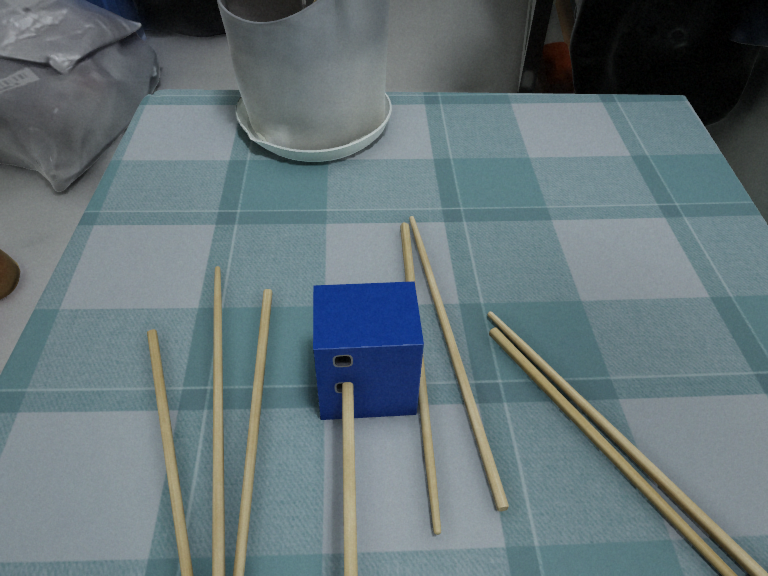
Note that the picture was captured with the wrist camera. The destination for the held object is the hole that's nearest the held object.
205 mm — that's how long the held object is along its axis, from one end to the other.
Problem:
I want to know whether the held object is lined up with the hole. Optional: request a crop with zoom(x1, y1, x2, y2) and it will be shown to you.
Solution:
zoom(290, 360, 390, 460)
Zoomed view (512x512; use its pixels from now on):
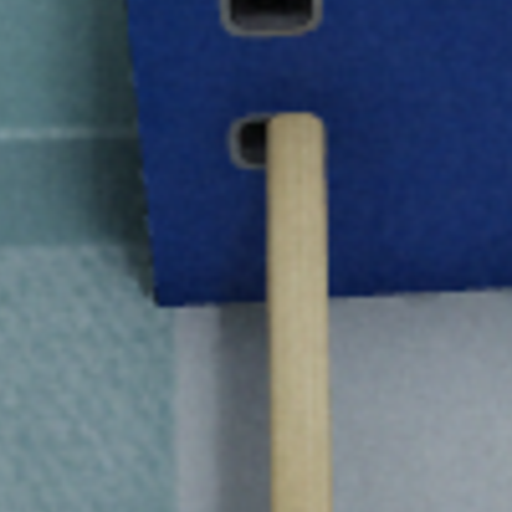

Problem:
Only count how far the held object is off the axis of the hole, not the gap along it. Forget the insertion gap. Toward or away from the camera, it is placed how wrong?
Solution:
Too much toward the camera

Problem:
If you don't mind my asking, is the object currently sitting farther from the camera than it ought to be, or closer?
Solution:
closer

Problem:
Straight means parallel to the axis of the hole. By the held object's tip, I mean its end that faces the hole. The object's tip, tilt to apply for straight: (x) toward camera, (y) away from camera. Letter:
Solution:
x

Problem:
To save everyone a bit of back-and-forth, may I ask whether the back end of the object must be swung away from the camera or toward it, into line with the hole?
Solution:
Away

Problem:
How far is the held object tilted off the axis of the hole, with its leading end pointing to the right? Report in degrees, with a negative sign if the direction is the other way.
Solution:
1

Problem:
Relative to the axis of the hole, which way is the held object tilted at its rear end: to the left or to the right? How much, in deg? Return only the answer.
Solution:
1° left

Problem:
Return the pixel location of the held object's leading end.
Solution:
[295, 130]

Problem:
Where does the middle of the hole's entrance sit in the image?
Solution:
[277, 141]

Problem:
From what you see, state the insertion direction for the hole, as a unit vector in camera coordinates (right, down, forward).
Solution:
[-0.07, -0.72, 0.69]

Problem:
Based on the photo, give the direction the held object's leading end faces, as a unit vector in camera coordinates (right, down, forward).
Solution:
[-0.06, -0.64, 0.77]

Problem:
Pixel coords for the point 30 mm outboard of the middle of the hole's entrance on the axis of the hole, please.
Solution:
[288, 432]

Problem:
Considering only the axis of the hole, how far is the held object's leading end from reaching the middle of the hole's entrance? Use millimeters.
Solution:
2.4 mm

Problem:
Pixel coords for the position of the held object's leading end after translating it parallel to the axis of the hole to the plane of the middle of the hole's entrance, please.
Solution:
[294, 108]

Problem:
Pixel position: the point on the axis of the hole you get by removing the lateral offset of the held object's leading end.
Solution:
[278, 163]
